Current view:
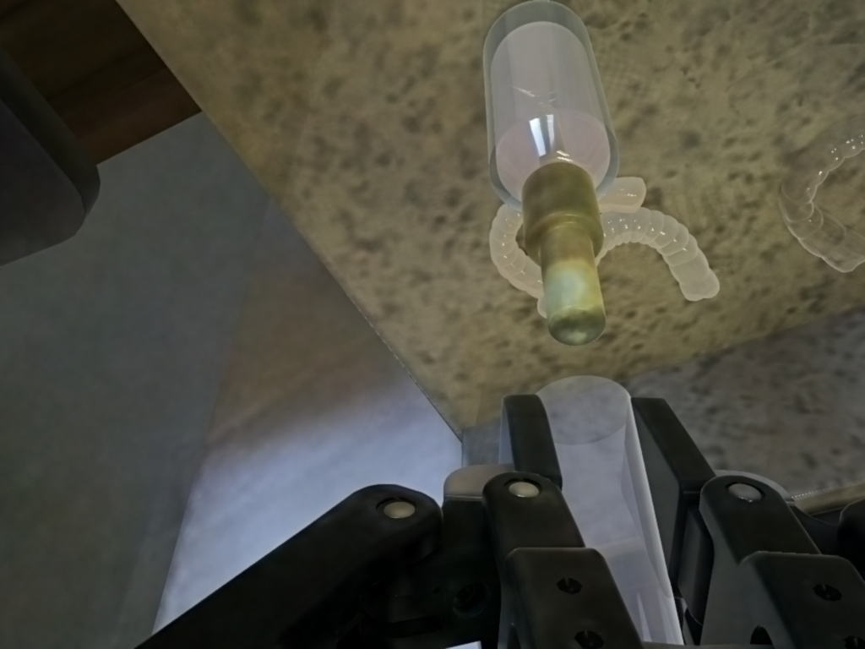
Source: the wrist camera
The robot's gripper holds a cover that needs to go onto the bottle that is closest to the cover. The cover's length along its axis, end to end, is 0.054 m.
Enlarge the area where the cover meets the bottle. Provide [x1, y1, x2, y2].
[350, 209, 790, 649]
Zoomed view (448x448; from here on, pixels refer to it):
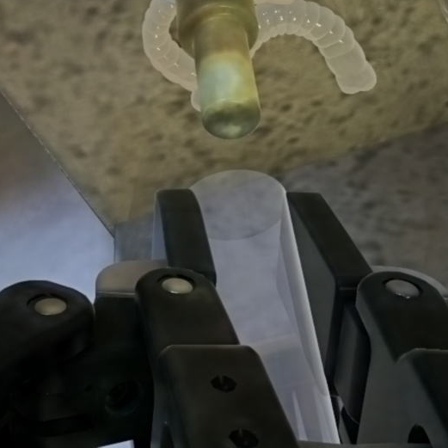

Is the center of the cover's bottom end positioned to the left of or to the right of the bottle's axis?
left

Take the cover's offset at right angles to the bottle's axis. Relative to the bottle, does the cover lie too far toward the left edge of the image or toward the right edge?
It lies too far toward the left edge.

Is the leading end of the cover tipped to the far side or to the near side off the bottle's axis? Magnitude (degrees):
0.8° to the far side

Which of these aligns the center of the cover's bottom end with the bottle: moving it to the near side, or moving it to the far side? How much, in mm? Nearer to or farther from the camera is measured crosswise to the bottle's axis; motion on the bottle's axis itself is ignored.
9 mm to the near side

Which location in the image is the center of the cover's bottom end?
(233, 206)

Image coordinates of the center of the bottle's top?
(231, 121)

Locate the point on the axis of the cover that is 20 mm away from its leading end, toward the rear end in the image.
(247, 289)

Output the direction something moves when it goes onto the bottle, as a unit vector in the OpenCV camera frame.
[0.03, -0.69, 0.73]

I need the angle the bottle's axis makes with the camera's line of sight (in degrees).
44.3

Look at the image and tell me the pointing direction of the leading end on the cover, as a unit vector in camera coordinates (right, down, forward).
[0.01, -0.67, 0.74]

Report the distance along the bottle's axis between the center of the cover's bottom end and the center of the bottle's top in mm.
15 mm

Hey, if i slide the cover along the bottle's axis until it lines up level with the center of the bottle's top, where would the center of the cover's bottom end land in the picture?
(226, 153)

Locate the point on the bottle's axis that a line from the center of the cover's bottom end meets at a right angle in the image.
(239, 174)
